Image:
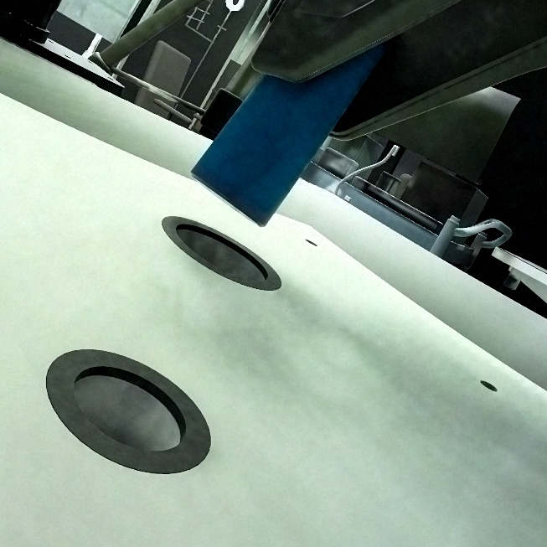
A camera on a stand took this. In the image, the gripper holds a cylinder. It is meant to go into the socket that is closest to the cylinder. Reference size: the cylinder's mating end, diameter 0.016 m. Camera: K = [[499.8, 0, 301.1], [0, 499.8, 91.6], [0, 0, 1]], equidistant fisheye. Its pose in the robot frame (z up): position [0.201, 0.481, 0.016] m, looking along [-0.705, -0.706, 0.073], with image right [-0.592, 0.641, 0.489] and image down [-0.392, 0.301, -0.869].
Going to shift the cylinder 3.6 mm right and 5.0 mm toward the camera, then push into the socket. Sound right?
No. Swing the cylinder's upper end 7° left and 13° toward the camera, pivoting on its lower end. Then make that move, and guide it straight in.
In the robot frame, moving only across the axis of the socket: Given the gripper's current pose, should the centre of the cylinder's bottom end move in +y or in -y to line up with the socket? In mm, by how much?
6.1 mm +y
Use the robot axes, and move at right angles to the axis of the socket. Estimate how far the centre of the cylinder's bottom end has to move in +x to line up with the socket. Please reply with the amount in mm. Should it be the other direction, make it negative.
1.0
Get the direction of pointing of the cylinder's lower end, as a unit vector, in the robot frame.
[0.24, 0.08, -0.97]
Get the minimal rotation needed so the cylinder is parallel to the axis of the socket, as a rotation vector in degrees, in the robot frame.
[-4, 14, 0]
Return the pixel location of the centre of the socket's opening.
[222, 251]
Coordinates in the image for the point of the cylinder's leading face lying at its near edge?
[226, 201]
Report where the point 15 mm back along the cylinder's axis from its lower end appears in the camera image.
[275, 133]
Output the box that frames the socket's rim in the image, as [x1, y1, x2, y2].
[176, 223, 267, 281]
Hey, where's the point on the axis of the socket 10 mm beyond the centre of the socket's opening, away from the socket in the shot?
[251, 200]
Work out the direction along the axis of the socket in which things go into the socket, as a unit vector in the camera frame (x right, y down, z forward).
[-0.49, 0.87, -0.07]
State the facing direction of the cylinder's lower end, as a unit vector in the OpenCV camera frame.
[-0.57, 0.77, -0.30]
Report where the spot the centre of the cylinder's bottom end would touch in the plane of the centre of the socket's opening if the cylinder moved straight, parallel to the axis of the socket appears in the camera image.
[207, 234]
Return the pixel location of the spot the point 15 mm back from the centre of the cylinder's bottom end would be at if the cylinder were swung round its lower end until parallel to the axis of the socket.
[267, 126]
